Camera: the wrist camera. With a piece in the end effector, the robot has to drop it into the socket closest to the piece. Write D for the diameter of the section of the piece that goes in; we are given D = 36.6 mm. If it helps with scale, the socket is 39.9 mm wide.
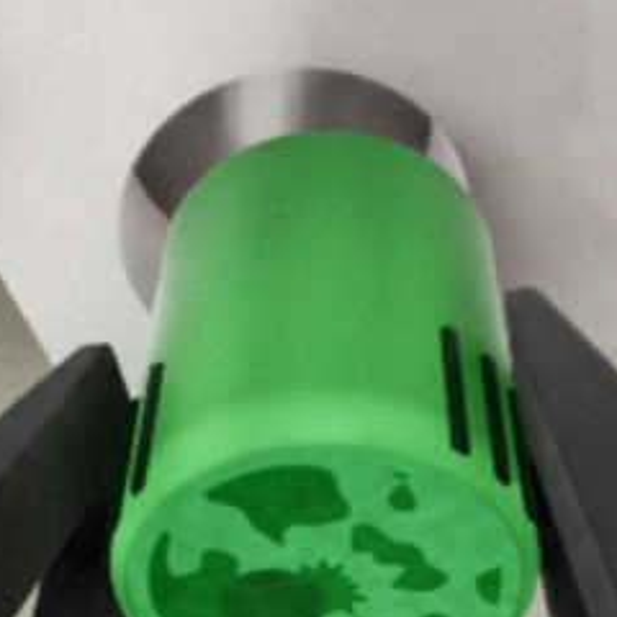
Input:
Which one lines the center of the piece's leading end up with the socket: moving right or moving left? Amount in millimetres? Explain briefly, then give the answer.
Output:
Leading end at (328, 270), socket at (297, 231)
Gap along the axis ≈ 4.2 mm
Pushed straight in, it lands at (324, 250)
Its miss has a component of 24.3 px right
Scale that way ≈ 8.8 px/mm
Offset = 24.3 / 8.8 = 2.8 mm
So: Left, 2.8 mm
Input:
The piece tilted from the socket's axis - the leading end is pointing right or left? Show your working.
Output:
Leading end at (328, 270)
30 mm back along its center line: (326, 461)
If it were straight, that would be at (360, 439)
The difference has a component of 37.0 px left
At about 10.7 px/mm, that's 37.0 / 10.7 = 3.5 mm
Its rear end leans asin(3.5 / 30) = 7° that way, so its leading end points right
So: Right
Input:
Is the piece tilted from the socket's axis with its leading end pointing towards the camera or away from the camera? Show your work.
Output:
If it were straight, the piece would be seen about 32° from end-on
It's seen about 37° from end-on
Its rear end leans 37 - 32 = 5° away from the camera, so its leading end points towards the camera
So: Towards
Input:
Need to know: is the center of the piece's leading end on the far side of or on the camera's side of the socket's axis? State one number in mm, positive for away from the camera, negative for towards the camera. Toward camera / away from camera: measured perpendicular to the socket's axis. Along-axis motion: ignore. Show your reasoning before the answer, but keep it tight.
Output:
Leading end at (328, 270), socket at (297, 231)
Gap along the axis ≈ 4.2 mm
Pushed straight in, it lands at (324, 250)
Its miss has a component of 23.4 px away from the camera
Scale that way ≈ 7.55 px/mm
Offset = 23.4 / 7.55 = 3.1 mm
So: +3.1
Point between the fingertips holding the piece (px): (316, 368)
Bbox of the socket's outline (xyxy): [117, 67, 471, 374]
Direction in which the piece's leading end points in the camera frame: [-0.01, -0.62, 0.79]
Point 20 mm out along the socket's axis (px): (312, 331)
